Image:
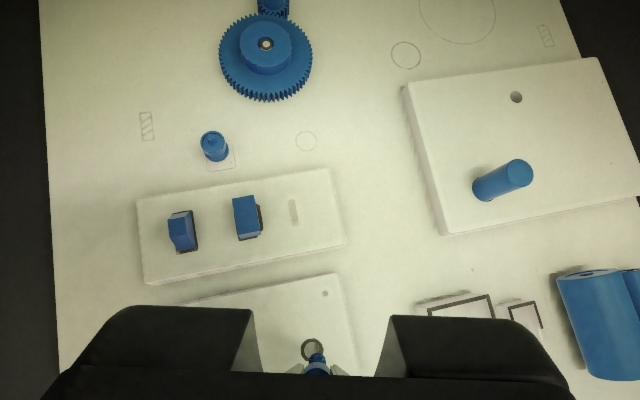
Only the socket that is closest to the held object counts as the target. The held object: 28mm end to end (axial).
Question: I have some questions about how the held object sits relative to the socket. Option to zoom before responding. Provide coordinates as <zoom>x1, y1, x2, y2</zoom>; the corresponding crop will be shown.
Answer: <zoom>270, 300, 370, 400</zoom>
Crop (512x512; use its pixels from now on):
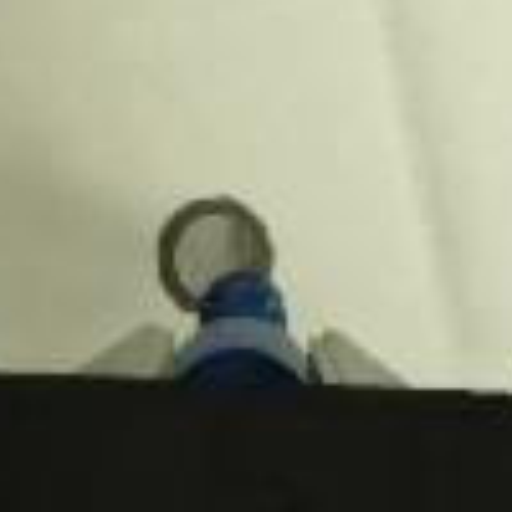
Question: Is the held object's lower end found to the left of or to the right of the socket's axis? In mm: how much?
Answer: 0.1 mm right
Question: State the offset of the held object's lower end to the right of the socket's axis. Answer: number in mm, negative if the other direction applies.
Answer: +0.1
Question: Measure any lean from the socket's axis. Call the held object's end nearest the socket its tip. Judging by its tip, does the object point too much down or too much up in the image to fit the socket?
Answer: up
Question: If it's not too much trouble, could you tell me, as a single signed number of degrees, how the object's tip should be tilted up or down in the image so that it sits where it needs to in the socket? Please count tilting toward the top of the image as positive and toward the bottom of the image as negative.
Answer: -6°
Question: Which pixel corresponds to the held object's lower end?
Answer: (242, 314)
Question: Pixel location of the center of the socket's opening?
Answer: (214, 257)
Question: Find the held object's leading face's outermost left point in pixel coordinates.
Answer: (197, 313)
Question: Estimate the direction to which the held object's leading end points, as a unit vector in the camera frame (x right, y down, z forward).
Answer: [0.00, 0.11, 0.99]
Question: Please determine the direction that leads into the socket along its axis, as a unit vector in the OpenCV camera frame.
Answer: [-0.11, 0.22, 0.97]
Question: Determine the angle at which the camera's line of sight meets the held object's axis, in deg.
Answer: 18
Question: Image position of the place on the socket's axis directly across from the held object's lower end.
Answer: (241, 314)
